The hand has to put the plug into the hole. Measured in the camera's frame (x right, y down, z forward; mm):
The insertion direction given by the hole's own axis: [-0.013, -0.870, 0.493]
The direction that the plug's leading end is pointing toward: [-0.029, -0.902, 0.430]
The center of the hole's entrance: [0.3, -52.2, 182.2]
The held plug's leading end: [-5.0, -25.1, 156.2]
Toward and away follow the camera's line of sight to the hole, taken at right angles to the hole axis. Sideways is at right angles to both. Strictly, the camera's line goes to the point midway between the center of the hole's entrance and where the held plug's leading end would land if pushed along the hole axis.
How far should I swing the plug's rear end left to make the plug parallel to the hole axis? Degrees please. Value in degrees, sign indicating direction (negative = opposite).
1
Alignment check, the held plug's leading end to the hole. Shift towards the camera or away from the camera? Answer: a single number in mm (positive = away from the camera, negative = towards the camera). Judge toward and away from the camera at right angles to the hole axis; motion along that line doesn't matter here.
9.2
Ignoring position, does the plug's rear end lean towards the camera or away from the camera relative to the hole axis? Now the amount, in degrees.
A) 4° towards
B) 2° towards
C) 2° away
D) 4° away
D
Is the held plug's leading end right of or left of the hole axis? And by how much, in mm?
Left, 5.8 mm
